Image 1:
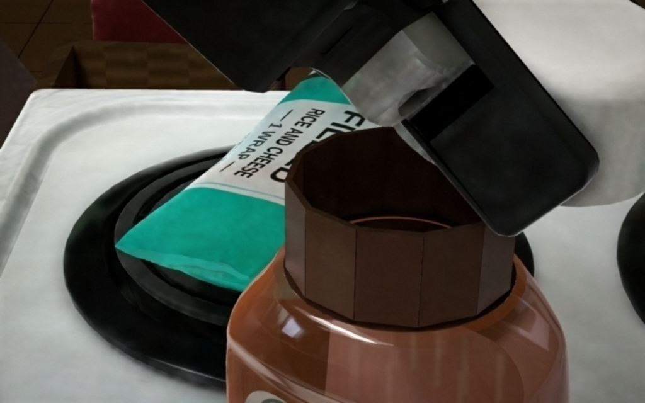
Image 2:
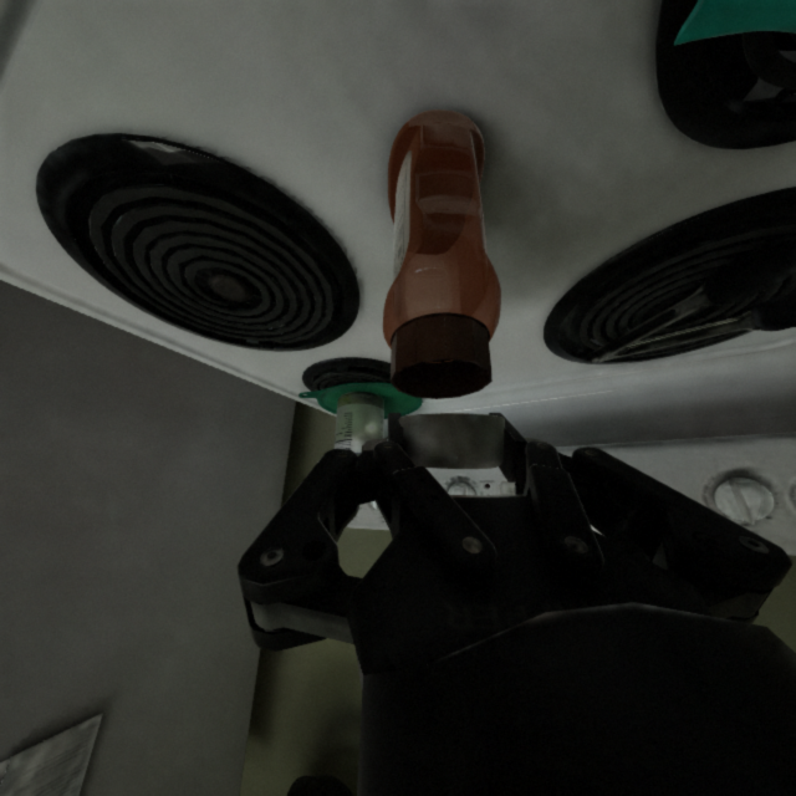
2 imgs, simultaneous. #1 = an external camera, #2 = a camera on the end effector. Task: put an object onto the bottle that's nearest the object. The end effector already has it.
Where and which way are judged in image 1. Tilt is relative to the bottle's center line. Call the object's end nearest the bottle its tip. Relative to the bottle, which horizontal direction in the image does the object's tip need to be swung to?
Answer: Right
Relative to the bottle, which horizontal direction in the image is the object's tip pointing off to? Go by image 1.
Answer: Left
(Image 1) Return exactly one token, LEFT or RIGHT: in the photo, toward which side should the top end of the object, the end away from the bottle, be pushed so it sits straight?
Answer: LEFT
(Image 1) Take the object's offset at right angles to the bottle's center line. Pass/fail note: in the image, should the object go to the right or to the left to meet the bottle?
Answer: To the left
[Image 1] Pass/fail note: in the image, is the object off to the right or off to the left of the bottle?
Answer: Off to the right
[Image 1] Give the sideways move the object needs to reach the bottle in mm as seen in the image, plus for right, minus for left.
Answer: -22.1 mm
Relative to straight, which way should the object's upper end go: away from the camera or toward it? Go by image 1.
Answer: Its upper end should go away from the camera.
